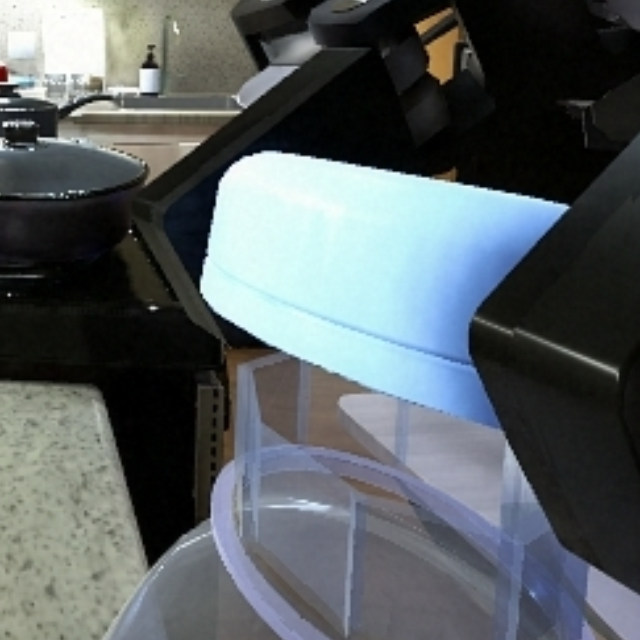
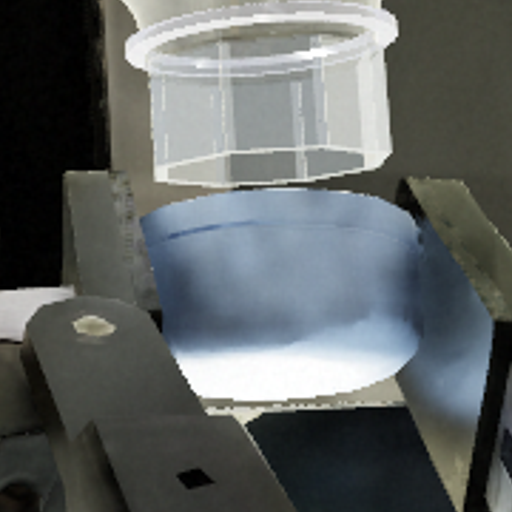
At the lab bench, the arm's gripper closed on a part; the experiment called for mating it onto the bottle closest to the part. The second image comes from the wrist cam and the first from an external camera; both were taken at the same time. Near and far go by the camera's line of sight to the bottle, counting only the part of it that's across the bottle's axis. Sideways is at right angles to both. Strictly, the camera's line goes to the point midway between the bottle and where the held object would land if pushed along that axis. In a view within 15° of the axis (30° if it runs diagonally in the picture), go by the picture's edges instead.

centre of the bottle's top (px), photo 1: (386, 421)
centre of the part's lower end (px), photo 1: (378, 343)
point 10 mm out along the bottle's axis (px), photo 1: (391, 321)
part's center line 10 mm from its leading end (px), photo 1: (394, 241)
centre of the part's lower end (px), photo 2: (264, 234)
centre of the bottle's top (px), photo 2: (269, 168)
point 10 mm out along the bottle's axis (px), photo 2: (274, 256)
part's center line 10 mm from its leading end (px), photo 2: (269, 321)
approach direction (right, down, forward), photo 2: [-0.04, -0.99, 0.12]
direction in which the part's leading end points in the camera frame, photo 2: [0.02, -0.95, 0.32]
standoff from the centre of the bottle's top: 7.5 mm
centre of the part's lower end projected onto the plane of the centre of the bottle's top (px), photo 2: (260, 169)
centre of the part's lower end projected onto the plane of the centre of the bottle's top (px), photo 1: (375, 416)
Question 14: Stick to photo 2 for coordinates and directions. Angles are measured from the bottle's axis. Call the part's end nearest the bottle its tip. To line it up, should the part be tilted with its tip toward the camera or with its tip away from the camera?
Tilt it 12° with its tip toward the camera.
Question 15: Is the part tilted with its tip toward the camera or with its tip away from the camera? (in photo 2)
It's tilted 12° with its tip away from the camera.
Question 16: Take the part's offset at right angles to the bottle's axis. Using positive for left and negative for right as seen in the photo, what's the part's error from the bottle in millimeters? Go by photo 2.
+0.9 mm
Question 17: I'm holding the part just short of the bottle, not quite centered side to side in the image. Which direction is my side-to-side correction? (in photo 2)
Rightward.
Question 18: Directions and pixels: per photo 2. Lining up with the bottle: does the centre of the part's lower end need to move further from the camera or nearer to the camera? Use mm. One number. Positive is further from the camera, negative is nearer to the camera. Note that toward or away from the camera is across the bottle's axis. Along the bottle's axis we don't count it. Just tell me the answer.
-0.2
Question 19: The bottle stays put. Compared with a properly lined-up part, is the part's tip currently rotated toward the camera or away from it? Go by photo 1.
The tip is rotated 12° toward the camera.
